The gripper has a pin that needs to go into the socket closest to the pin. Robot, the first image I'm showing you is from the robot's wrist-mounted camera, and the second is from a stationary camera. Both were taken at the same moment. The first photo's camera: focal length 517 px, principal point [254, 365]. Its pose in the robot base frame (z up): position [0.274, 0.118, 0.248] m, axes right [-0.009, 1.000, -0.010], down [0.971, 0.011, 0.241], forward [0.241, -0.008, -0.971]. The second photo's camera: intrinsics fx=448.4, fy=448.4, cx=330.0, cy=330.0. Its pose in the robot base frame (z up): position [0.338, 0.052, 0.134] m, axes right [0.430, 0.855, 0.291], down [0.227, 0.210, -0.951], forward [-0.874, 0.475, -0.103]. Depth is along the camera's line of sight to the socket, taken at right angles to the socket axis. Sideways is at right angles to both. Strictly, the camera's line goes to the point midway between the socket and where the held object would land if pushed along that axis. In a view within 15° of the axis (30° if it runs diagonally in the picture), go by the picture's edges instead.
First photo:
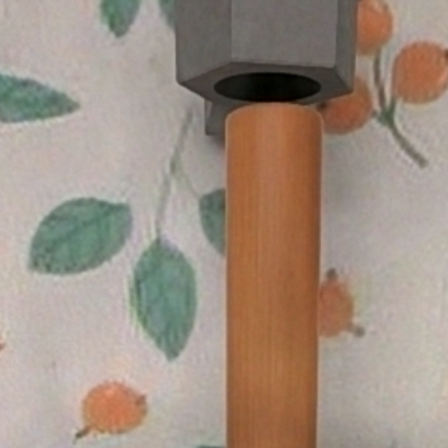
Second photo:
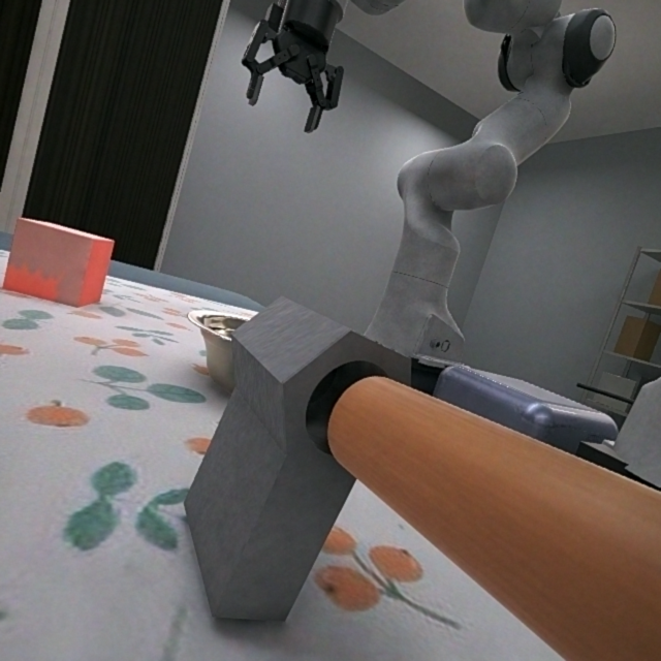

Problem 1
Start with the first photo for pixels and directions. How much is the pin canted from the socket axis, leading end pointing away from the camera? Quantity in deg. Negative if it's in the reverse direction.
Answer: 5
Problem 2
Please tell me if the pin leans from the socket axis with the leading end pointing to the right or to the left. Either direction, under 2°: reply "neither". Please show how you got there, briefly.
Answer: Leading end at [274, 118]
50 mm back along its center line: [272, 310]
If it were straight, that would be at [271, 309]
The difference has a component of 1.0 px to the right
At about 3.58 px/mm, that's 1.0 / 3.58 = 0.3 mm
Its rear end leans asin(0.3 / 50) = 0° that way
Answer: neither
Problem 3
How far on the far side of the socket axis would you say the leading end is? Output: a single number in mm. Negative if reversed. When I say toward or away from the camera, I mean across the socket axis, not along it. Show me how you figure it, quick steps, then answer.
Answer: The first photo: leading end at [274, 118], socket at [267, 88]
The second photo: leading end at [368, 422], socket at [351, 409]
Let g be the gap along the axis, d the offset away from the first photo's camera, and s the offset to the right in the first photo
s ≈ 1.8 mm
In the first photo it looks 6.7 mm out along the axis: 0.97 g + 0.25 d = 6.7
In the second photo it looks 0.1 mm across the axis (down is positive): 0.9 d - 0.44 s = 0.1
Solving: g = 6.7 mm, d = 1.0 mm
Answer: 1.0
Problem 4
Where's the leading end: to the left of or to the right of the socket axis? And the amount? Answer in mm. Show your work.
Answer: Leading end at [274, 118], socket at [267, 88]
Gap along the axis ≈ 6.7 mm
Pushed straight in, it lands at [274, 89]
Its miss has a component of 7.2 px to the right
Scale that way ≈ 3.91 px/mm
Offset = 7.2 / 3.91 = 1.8 mm
Answer: Right, 1.8 mm
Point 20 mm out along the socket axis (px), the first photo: [266, 171]
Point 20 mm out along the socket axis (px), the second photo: [391, 441]
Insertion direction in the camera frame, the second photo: [-0.43, -0.23, 0.87]
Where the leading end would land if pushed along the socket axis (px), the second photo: [356, 413]
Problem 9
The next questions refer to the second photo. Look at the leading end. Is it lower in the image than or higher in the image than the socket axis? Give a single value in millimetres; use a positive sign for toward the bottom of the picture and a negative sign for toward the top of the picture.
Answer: 0.1
